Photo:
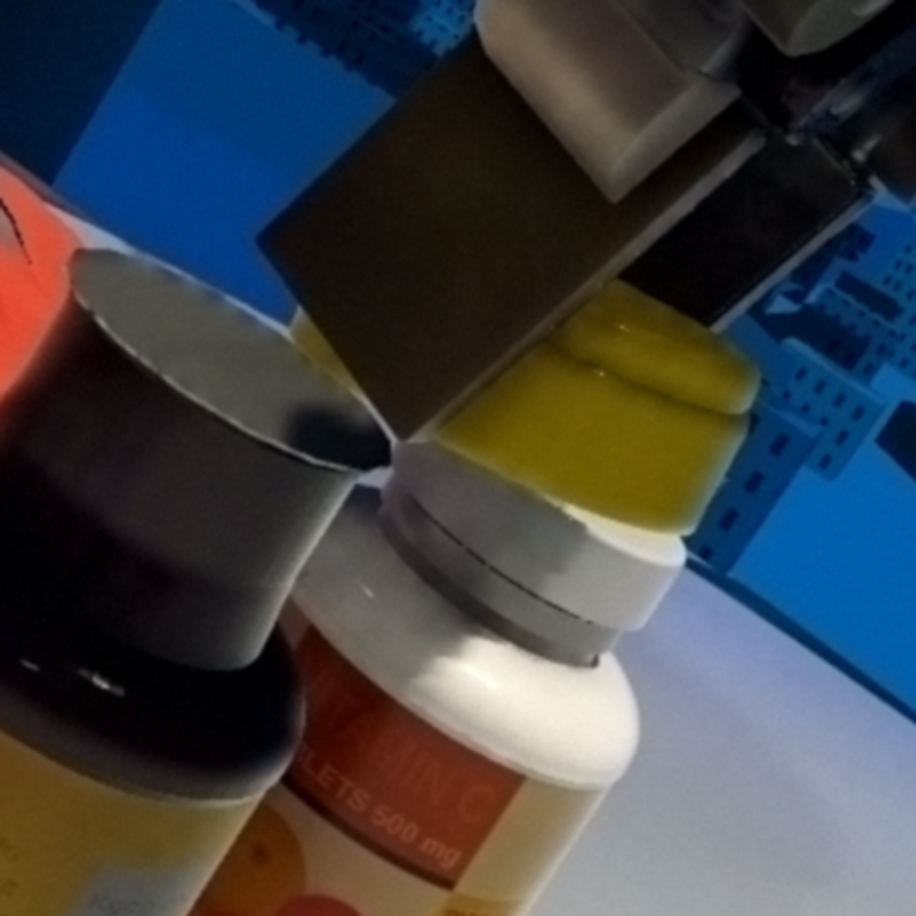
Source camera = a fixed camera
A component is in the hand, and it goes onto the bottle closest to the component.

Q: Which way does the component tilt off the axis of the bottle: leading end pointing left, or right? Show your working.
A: Leading end at [489, 423]
10 mm back along its center line: [536, 322]
If it were straight, that would be at [549, 330]
The difference has a component of 14.3 px left
At about 11.43 px/mm, that's 14.3 / 11.43 = 1.3 mm
Its rear end leans asin(1.3 / 10) = 7° that way, so its leading end points right
Answer: right
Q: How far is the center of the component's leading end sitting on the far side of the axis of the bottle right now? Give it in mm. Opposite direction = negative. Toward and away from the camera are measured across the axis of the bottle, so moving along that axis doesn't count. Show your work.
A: Leading end at [489, 423], bottle at [230, 354]
Gap along the axis ≈ 9.4 mm
Pushed straight on, it lands at [434, 509]
Its miss has a component of 16.7 px closer to the camera
Scale that way ≈ 2.86 px/mm
Offset = 16.7 / 2.86 = 5.8 mm
Answer: -5.8
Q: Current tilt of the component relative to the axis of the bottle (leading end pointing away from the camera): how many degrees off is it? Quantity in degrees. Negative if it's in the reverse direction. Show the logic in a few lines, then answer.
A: If it were straight, the component would be seen about 77° from end-on
It's seen about 81° from end-on
Its rear end leans 81 - 77 = 4° farther from the camera, so its leading end points closer to the camera
Answer: -4
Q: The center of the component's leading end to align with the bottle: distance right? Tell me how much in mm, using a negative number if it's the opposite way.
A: -23.3
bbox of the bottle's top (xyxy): [68, 247, 391, 470]
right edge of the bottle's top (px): [392, 461]
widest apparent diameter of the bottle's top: 382 px
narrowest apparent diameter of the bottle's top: 99 px
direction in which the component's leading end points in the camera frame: [-0.42, 0.91, 0.03]
